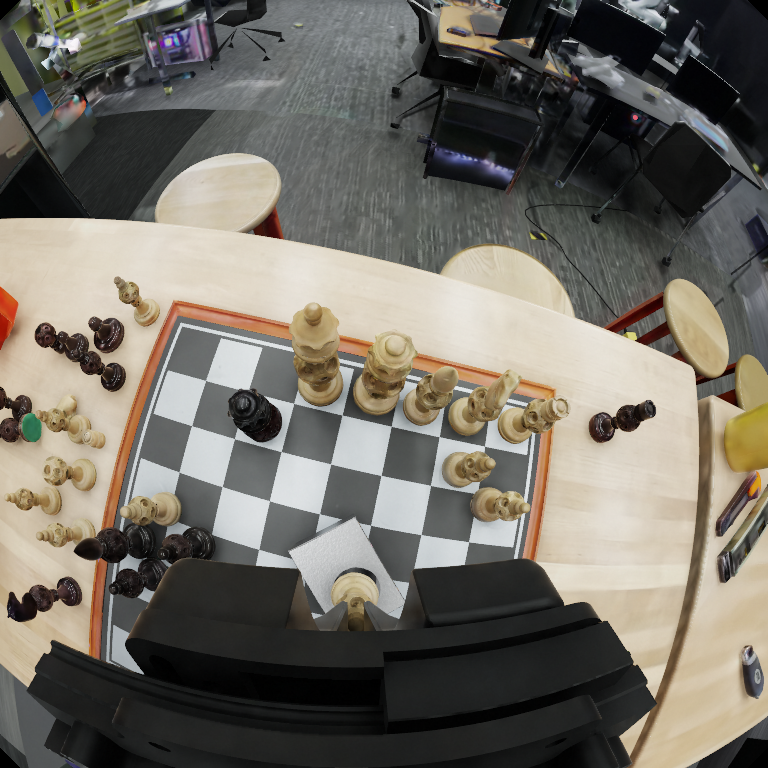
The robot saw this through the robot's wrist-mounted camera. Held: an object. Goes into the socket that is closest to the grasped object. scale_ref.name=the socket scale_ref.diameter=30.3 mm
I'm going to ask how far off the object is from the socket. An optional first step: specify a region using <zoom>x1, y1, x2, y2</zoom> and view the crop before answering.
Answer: <zoom>280, 570, 400, 690</zoom>
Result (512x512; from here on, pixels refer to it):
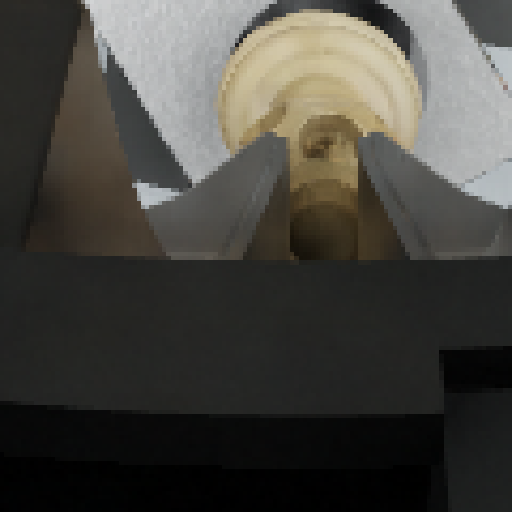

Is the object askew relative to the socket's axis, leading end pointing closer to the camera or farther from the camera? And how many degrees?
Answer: Farther, 4°

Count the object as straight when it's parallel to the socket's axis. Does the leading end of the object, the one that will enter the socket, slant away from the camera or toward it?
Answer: away

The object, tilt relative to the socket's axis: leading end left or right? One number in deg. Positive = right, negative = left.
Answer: +1

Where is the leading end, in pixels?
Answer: [318, 107]

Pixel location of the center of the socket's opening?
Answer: [327, 85]

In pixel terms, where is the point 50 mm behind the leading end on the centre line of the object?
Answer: [322, 197]

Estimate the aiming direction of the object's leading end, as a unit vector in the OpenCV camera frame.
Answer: [-0.09, 0.36, 0.93]

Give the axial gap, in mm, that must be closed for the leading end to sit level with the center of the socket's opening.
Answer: Hard to tell at this size: about 0 to 21 mm. A closer look would help.

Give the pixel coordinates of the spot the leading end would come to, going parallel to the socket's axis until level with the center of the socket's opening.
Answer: [315, 80]
